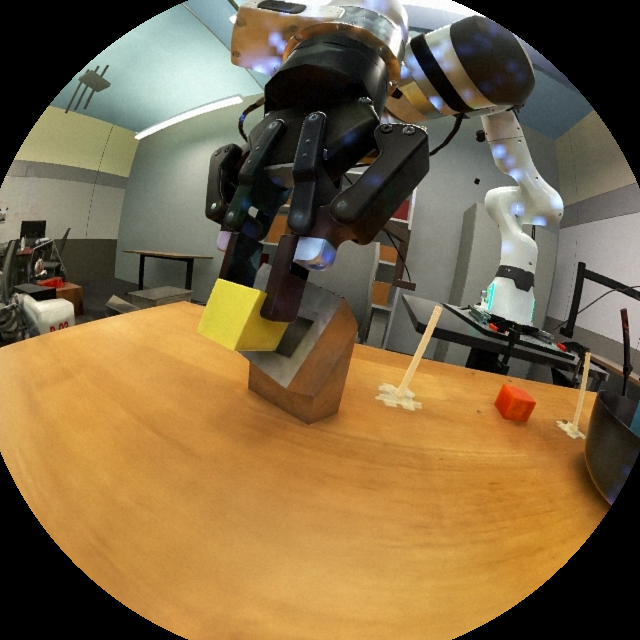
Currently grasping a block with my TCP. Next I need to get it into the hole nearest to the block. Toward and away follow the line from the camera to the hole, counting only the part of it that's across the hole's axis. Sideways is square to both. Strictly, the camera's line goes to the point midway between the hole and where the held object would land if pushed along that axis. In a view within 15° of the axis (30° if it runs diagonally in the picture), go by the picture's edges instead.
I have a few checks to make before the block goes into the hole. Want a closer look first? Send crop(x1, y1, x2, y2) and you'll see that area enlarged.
crop(190, 230, 340, 380)
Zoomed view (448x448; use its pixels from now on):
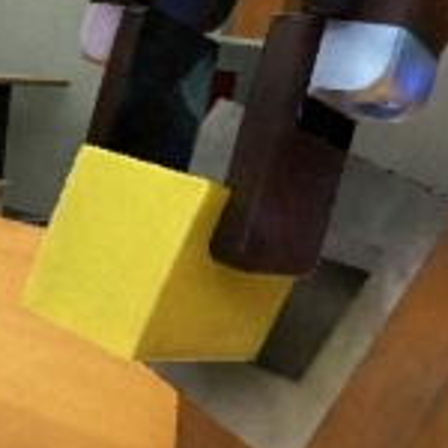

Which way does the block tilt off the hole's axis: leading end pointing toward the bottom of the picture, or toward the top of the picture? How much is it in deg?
15° up

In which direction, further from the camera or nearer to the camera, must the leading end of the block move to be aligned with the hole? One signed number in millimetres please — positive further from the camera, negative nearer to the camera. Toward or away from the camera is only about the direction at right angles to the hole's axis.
-6.4

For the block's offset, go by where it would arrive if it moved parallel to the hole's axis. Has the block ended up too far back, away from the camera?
Yes
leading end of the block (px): [229, 273]
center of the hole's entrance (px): [277, 293]
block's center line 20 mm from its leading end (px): [160, 260]
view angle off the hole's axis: 34°
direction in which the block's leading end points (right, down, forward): [0.37, 0.11, 0.92]
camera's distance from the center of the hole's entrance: 13.6 cm
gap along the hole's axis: 7.4 mm
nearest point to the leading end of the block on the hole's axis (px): [259, 279]
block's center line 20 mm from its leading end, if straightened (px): [169, 228]
